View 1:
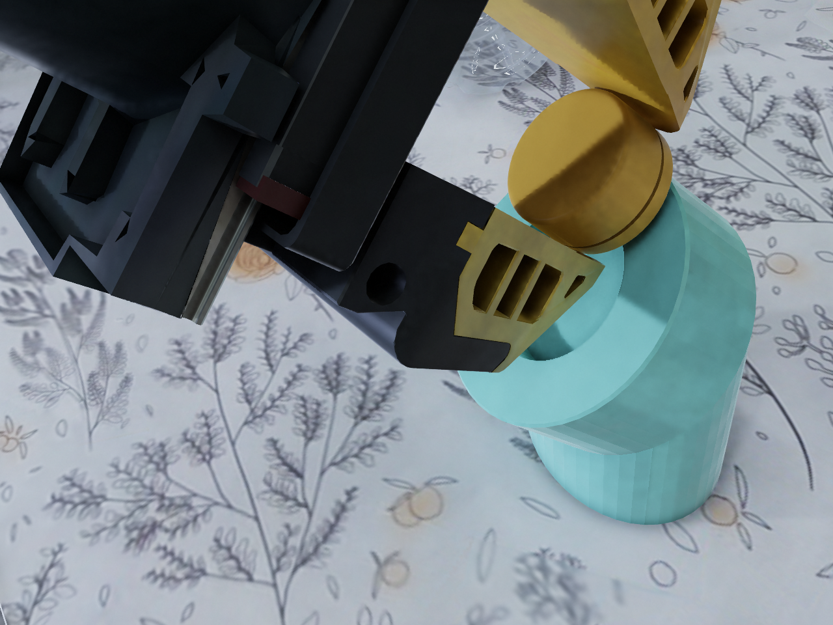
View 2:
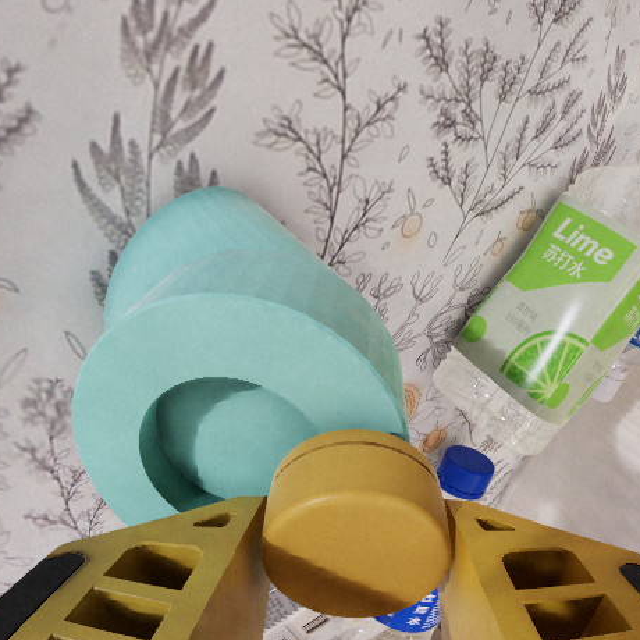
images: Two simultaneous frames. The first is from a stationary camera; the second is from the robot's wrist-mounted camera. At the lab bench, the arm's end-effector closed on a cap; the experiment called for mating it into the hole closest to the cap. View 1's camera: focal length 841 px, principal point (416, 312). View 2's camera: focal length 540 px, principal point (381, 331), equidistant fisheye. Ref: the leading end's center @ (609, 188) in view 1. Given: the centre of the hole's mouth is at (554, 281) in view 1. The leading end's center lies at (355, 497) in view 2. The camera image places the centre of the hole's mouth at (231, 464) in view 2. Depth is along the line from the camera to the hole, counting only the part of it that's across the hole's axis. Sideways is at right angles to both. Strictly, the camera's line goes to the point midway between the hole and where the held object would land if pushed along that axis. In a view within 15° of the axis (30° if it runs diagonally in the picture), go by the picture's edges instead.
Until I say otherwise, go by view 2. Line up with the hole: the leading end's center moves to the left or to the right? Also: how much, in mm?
Left, 22.7 mm
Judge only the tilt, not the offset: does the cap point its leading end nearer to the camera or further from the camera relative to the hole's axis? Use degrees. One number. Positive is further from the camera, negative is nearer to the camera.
-0.2
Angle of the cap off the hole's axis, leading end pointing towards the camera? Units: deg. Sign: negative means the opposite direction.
0.2
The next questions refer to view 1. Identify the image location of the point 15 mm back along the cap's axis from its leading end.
(566, 156)
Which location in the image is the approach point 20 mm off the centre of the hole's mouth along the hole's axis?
(492, 248)
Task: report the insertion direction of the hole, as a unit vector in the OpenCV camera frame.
[0.72, 0.32, 0.61]
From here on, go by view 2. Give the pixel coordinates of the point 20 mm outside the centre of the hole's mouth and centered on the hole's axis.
(204, 543)
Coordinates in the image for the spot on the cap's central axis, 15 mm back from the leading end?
(355, 560)
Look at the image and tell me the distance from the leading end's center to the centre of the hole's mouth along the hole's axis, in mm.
3.1 mm
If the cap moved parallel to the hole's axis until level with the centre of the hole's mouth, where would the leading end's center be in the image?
(356, 486)
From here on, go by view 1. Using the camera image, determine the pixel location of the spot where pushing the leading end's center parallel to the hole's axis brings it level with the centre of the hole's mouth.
(617, 194)
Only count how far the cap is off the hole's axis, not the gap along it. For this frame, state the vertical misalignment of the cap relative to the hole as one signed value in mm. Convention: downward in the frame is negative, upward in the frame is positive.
+22.6 mm
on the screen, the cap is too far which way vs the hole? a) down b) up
b
